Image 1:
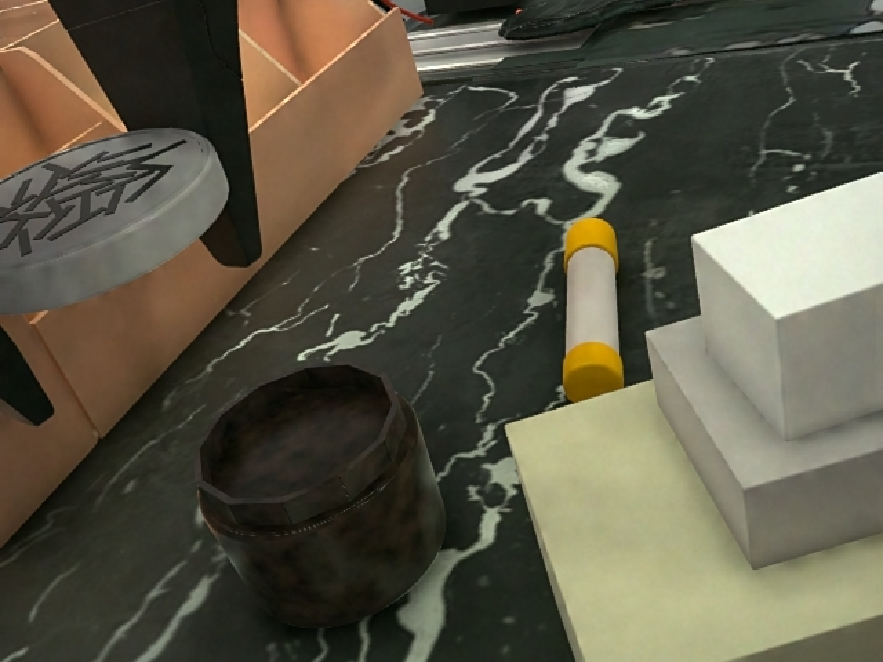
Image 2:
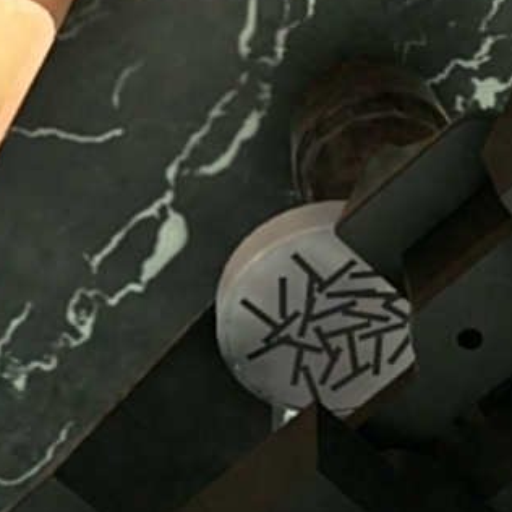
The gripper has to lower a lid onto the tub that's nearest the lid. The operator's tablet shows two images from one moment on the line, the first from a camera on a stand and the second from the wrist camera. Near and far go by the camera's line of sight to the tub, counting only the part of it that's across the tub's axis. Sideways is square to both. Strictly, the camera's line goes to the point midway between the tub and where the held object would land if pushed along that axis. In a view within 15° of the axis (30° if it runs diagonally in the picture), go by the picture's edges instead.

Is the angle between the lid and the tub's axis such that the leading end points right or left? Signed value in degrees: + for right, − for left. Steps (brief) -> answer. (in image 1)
Leading end at (95,233)
10 mm back along its center line: (68,181)
If it were straight, that would be at (67,181)
The difference has a component of 0.8 px right
At about 6.33 px/mm, that's 0.8 / 6.33 = 0.1 mm
Its rear end leans asin(0.1 / 10) = 1° that way, so its leading end points left
=> -1
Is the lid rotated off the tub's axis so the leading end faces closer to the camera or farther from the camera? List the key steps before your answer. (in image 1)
Leading end at (95,233)
10 mm back along its center line: (68,181)
If it were straight, that would be at (67,181)
The difference has a component of 0.9 px closer to the camera
At about 1.68 px/mm, that's 0.9 / 1.68 = 0.5 mm
Its rear end leans asin(0.5 / 10) = 3° that way, so its leading end points farther from the camera
=> Farther
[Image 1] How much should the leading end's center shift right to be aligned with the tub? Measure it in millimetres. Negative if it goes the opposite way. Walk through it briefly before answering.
Leading end at (95,233), tub at (294,426)
Gap along the axis ≈ 47.7 mm
Pushed straight on, it lands at (205,441)
Its miss has a component of 86.3 px left
Scale that way ≈ 5.24 px/mm
Offset = 86.3 / 5.24 = 16.5 mm
=> 16.5
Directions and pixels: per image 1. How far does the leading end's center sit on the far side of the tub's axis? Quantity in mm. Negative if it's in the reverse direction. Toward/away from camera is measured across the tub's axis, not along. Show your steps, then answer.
Image 1: leading end at (95,233), tub at (294,426)
Image 2: leading end at (332,296), tub at (382,182)
Let g be the gap along the axis, d the offset away from image 1's camera, and s the offset to the right in image 1
s ≈ -16.5 mm
In image 1 it looks 44.2 mm out along the axis: 0.83 g + 0.56 d + 0.03 s = 44.2
In image 2 it looks 19.1 mm out along the axis: 0.55 g - 0.83 d - 0.01 s = 19.1
Solving: g = 47.8 mm, d = 8.9 mm
=> 8.9
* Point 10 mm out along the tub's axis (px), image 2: (389,205)
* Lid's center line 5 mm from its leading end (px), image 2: (335,314)
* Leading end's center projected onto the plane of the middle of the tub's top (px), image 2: (312,171)
